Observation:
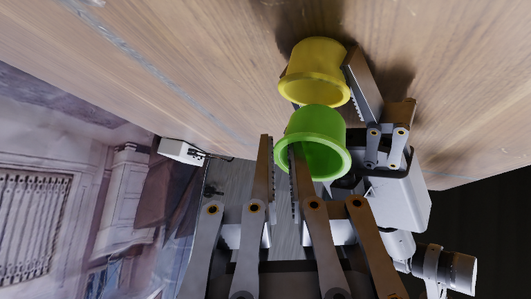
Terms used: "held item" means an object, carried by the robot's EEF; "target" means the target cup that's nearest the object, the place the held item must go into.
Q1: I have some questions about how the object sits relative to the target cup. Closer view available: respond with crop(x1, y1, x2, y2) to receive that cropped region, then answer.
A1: crop(230, 20, 410, 200)
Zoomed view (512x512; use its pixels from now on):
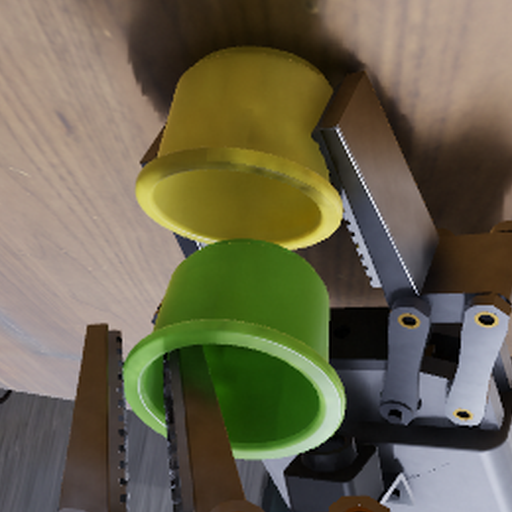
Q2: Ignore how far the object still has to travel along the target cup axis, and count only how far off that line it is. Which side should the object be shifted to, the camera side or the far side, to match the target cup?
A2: The far side, 7 mm.
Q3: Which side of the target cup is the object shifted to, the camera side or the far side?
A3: The camera side, 7 mm.
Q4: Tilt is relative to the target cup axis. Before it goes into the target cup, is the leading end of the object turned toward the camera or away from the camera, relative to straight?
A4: away
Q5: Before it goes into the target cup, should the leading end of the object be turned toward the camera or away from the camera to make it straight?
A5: toward
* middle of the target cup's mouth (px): (234, 211)
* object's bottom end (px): (248, 290)
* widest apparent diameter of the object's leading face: 147 px
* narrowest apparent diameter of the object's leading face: 98 px
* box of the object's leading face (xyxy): [177, 237, 323, 337]
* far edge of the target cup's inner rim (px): (230, 243)
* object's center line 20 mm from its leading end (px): (237, 352)
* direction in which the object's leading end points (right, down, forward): [0.24, -0.79, 0.57]
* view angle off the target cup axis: 66°
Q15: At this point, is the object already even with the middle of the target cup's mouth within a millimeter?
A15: no
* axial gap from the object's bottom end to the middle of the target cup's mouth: 23 mm
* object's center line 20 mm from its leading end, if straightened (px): (235, 367)
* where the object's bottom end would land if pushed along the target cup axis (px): (263, 204)
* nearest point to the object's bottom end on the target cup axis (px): (219, 294)
